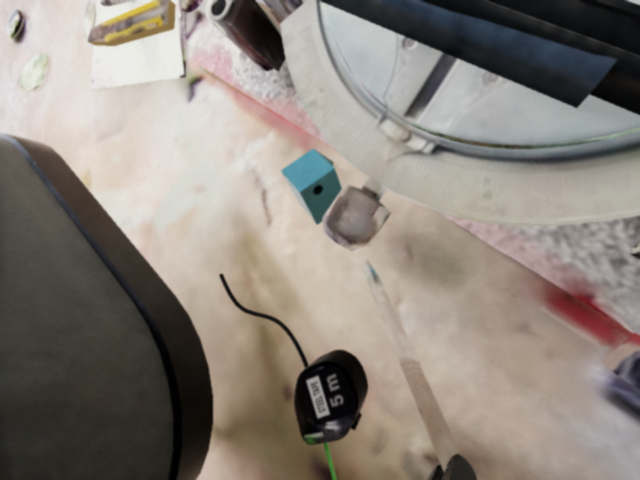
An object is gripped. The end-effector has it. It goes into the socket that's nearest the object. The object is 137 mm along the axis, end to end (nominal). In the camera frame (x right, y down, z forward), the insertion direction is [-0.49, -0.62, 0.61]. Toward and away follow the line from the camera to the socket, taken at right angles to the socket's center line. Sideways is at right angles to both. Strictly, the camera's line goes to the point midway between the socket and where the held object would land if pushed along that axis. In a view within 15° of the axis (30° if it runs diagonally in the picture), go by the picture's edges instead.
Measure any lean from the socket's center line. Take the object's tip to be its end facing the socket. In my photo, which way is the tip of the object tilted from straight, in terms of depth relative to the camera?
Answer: Away from the camera

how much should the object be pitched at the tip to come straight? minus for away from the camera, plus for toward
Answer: +22°

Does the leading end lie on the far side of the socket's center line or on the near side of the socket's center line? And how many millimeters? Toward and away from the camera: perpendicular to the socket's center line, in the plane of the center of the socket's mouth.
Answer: 2.2 mm to the far side

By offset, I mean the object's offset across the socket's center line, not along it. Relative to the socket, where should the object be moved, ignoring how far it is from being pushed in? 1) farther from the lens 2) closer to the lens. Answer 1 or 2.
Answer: 2

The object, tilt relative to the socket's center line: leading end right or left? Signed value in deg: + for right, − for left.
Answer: 11

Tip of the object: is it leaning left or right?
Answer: Right.

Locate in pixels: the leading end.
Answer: (365, 262)

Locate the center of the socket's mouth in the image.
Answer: (317, 190)

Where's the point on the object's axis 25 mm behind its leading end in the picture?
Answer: (376, 286)

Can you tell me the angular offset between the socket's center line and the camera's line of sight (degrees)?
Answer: 45

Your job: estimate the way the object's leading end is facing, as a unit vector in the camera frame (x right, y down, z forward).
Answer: [-0.14, -0.54, 0.83]

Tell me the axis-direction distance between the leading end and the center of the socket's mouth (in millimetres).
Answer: 80.7

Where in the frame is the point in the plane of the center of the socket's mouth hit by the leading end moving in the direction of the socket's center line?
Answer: (310, 199)

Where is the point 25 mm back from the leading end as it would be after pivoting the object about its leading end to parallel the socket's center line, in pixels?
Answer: (388, 287)
